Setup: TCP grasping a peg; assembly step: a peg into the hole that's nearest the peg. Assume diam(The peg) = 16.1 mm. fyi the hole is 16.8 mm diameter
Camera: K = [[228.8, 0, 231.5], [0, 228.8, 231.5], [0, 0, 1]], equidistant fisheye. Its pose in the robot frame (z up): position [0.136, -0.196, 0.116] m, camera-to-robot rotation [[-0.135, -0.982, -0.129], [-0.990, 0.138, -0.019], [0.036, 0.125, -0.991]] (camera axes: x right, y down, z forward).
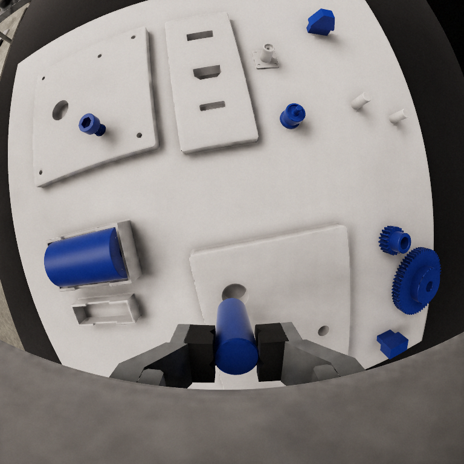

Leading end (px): (231, 311)
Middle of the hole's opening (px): (235, 296)
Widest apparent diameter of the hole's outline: 27 px
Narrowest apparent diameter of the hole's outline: 24 px
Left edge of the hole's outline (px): (222, 297)
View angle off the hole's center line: 23°
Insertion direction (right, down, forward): [-0.04, -0.13, 0.99]
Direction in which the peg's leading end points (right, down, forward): [-0.03, -0.01, 1.00]
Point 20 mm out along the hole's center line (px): (237, 310)
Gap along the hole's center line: 21.0 mm
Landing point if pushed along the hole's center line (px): (230, 296)
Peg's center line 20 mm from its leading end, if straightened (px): (233, 330)
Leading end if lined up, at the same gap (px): (237, 310)
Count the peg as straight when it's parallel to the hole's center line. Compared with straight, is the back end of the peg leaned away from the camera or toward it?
Toward the camera
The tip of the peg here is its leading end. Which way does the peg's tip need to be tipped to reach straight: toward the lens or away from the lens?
Toward the lens, by 7°.
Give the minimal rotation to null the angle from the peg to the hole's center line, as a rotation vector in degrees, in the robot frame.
[-1, -7, 0]
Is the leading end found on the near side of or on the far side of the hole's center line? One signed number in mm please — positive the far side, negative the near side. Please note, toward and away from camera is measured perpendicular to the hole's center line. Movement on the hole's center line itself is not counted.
0.1
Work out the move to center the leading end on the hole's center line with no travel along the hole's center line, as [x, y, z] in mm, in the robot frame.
[0.0, -2.9, 0.0]
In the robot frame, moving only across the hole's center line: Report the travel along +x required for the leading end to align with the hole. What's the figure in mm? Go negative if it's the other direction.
0.0
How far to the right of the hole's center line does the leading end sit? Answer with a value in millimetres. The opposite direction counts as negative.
-2.9
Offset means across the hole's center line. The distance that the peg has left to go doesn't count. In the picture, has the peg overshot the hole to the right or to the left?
It has overshot to the left.
